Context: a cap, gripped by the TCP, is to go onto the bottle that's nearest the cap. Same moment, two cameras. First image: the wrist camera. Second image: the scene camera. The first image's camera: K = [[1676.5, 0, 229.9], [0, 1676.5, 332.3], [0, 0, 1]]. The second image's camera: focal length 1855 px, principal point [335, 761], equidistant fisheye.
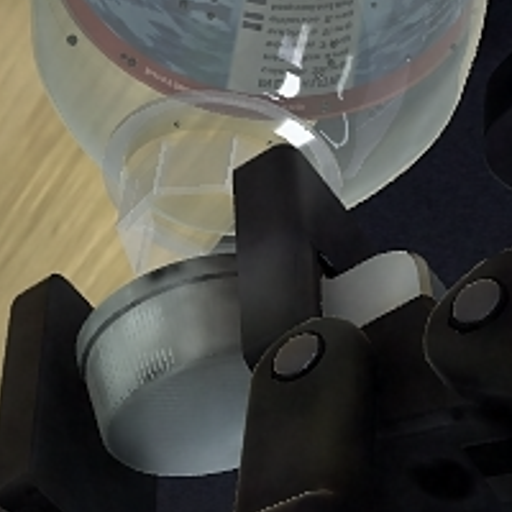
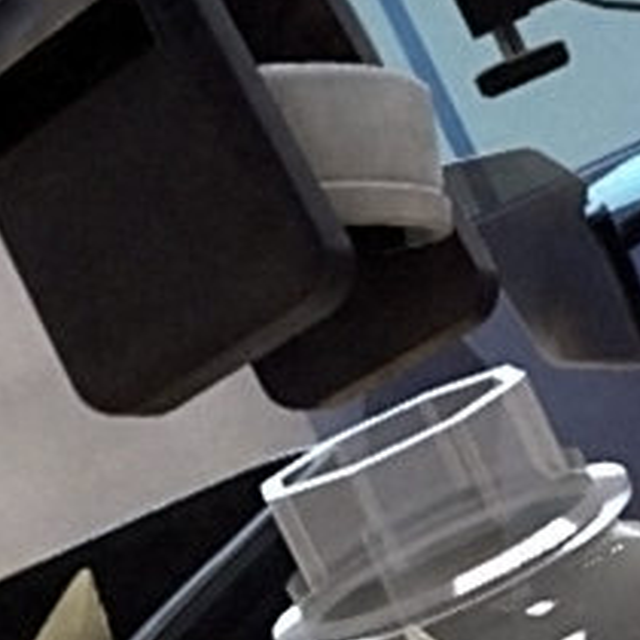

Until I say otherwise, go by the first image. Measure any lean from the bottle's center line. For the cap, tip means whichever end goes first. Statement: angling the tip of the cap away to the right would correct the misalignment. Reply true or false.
true
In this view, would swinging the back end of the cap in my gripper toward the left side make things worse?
No
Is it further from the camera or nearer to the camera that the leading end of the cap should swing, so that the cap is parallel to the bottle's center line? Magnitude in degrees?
3° further
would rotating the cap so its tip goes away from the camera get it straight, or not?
yes
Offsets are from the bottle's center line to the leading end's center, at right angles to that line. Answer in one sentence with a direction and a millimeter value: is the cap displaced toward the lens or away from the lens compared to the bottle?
It is displaced 5.2 mm toward the lens.
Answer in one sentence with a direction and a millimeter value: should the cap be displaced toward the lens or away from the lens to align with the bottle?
It should be displaced 5.2 mm away from the lens.
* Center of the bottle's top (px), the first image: [209, 247]
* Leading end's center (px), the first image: [198, 327]
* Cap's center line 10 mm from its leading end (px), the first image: [219, 400]
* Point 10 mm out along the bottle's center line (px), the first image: [197, 310]
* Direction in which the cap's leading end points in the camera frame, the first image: [-0.24, -0.82, 0.52]
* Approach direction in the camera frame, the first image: [0.13, -0.78, 0.61]
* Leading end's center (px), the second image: [272, 248]
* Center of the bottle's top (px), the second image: [389, 430]
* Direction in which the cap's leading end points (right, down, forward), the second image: [0.09, 0.98, 0.16]
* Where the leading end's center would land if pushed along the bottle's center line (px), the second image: [363, 434]
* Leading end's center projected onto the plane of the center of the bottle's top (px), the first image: [218, 220]
